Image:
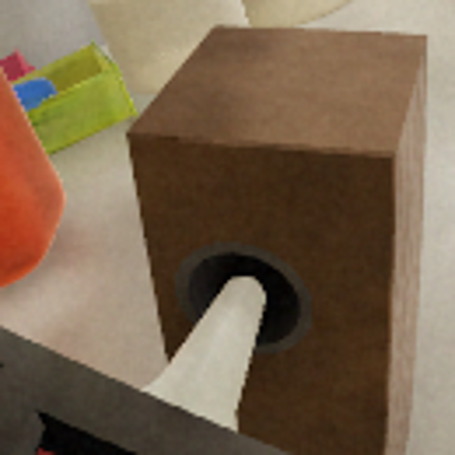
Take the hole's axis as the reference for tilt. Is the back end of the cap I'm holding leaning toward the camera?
No.
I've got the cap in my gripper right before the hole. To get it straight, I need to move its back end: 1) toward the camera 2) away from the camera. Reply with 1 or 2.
1
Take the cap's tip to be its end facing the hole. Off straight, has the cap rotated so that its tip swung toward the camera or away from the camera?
Toward the camera
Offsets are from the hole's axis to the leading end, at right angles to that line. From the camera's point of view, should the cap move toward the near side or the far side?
Toward the far side.
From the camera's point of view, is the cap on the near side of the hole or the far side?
The near side.
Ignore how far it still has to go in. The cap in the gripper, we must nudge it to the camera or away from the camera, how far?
Away from the camera, 5 mm.
